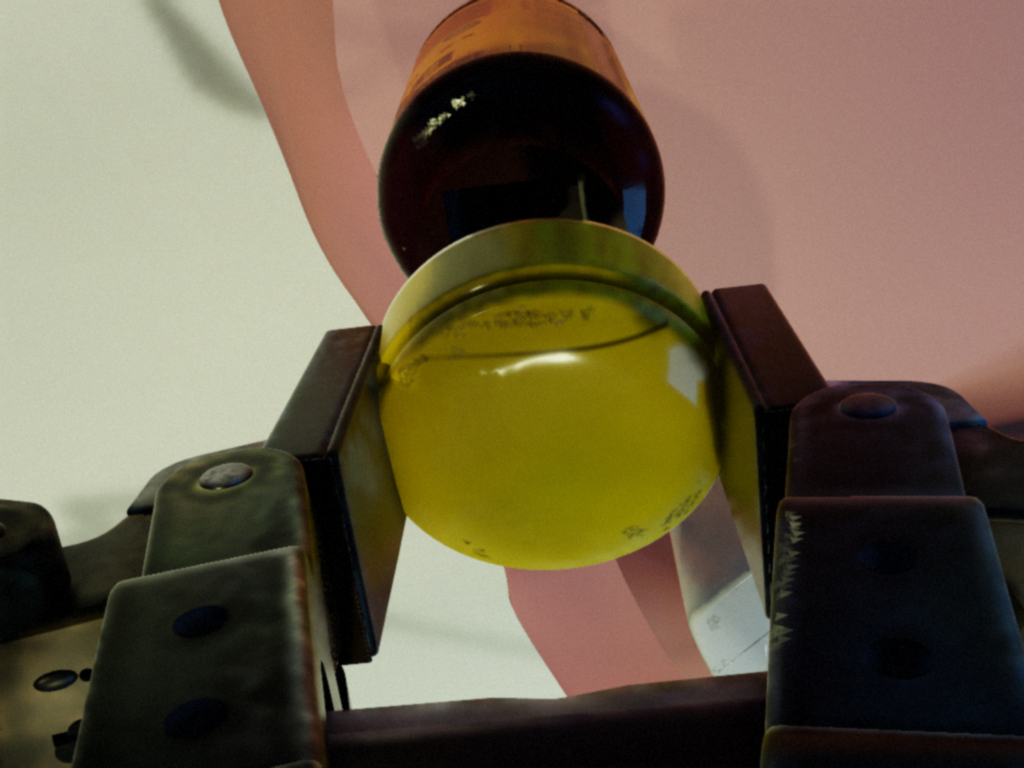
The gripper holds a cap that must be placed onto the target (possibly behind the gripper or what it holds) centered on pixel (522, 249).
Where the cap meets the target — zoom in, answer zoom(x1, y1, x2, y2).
zoom(220, 40, 790, 610)
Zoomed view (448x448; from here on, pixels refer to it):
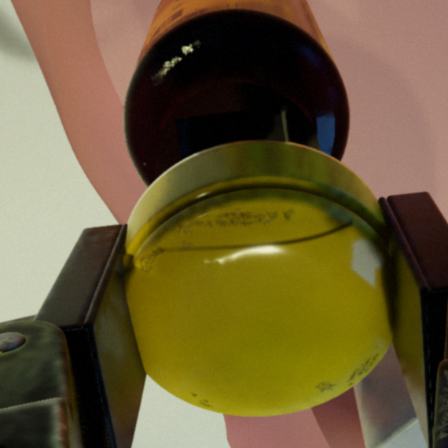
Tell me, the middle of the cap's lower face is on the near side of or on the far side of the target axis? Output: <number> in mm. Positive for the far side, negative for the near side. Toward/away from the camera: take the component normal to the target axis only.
+0.4
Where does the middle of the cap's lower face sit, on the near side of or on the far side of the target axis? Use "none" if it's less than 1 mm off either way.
none
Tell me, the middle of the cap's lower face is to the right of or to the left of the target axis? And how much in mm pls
Right, 2.2 mm
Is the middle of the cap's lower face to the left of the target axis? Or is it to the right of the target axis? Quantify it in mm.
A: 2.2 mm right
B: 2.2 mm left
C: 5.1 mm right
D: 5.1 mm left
A
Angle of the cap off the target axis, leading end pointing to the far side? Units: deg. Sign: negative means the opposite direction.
-10.7
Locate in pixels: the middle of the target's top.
(237, 164)
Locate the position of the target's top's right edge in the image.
(322, 160)
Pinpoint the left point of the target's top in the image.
(154, 169)
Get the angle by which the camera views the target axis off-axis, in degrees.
19.3°
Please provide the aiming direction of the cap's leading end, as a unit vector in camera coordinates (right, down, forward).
[-0.04, -0.59, 0.80]
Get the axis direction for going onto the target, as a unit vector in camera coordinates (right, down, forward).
[0.00, -0.43, 0.90]
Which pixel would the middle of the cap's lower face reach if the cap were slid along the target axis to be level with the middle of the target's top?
(249, 166)
